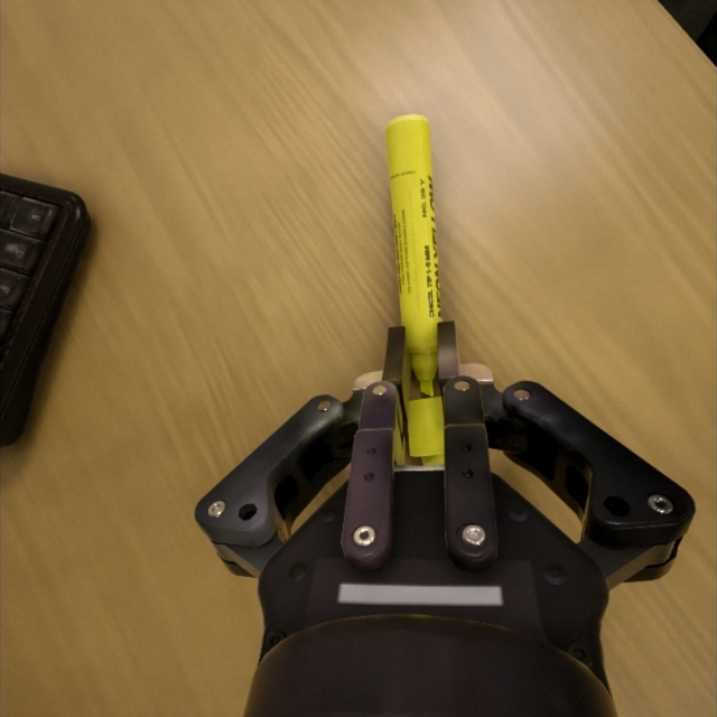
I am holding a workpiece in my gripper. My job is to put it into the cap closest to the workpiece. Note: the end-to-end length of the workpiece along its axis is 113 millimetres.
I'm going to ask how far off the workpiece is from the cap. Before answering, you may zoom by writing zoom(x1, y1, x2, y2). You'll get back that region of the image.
zoom(350, 310, 470, 430)
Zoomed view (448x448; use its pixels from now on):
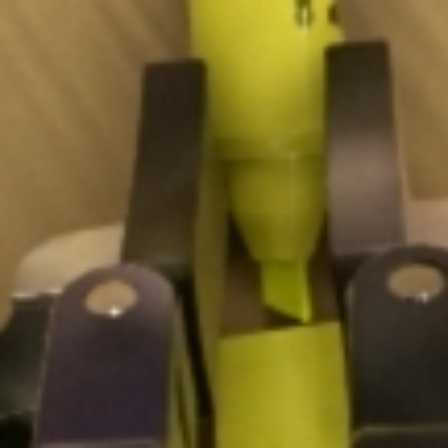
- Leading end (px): (295, 321)
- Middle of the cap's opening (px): (275, 331)
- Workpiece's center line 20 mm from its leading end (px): (282, 148)
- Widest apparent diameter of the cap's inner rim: 116 px
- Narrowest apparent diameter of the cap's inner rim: 2 px
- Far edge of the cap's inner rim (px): (276, 332)
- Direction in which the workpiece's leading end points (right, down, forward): [0.09, 0.99, 0.11]
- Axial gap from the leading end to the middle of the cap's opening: 0.9 mm
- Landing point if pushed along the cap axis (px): (296, 328)
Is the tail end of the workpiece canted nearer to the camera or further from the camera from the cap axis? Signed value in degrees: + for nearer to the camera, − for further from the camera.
12
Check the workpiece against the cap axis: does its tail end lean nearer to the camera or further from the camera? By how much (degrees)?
12° nearer
